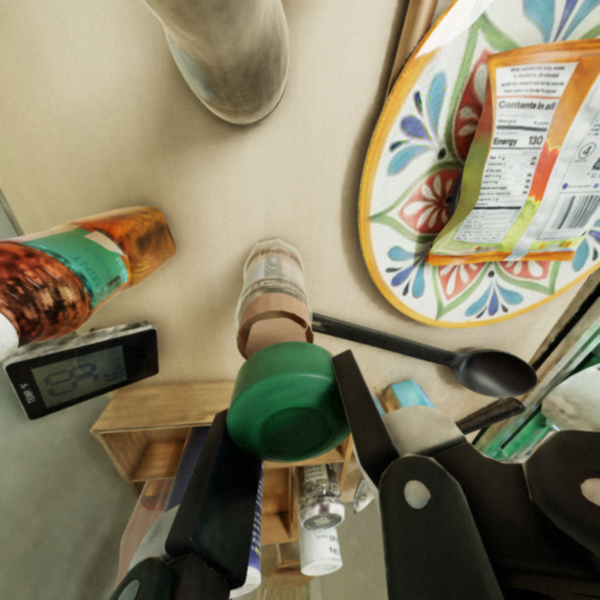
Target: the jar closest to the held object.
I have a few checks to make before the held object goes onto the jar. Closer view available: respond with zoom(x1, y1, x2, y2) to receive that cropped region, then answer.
zoom(190, 280, 360, 450)
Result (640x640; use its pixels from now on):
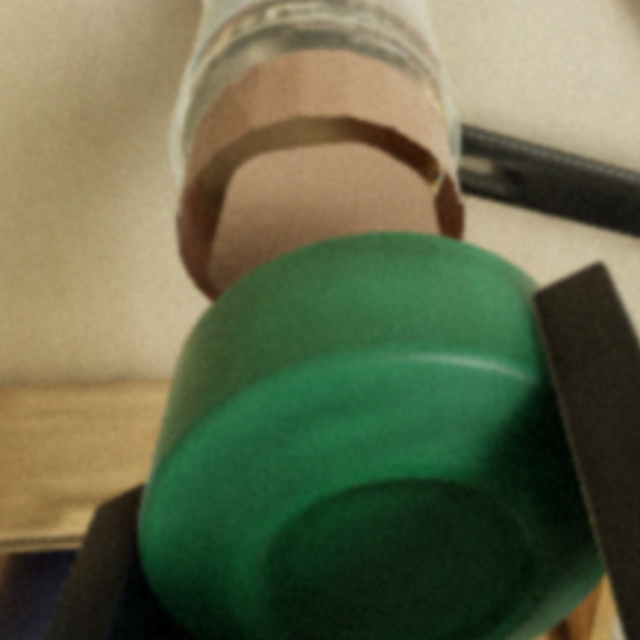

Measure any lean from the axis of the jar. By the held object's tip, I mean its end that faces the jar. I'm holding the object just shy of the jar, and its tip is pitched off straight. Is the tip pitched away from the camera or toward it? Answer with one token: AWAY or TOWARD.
AWAY

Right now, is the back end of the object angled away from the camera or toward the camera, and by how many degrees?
Toward the camera, 3.6 degrees

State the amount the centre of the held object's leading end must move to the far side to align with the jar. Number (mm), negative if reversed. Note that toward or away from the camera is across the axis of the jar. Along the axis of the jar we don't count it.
0.4
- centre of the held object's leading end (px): (378, 395)
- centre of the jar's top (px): (325, 243)
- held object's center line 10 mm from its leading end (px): (386, 480)
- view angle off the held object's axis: 46.0 degrees
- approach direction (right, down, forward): [-0.10, -0.49, 0.86]
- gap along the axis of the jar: 24.0 mm
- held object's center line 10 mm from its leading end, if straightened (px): (386, 485)
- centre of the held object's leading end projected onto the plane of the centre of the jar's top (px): (366, 238)
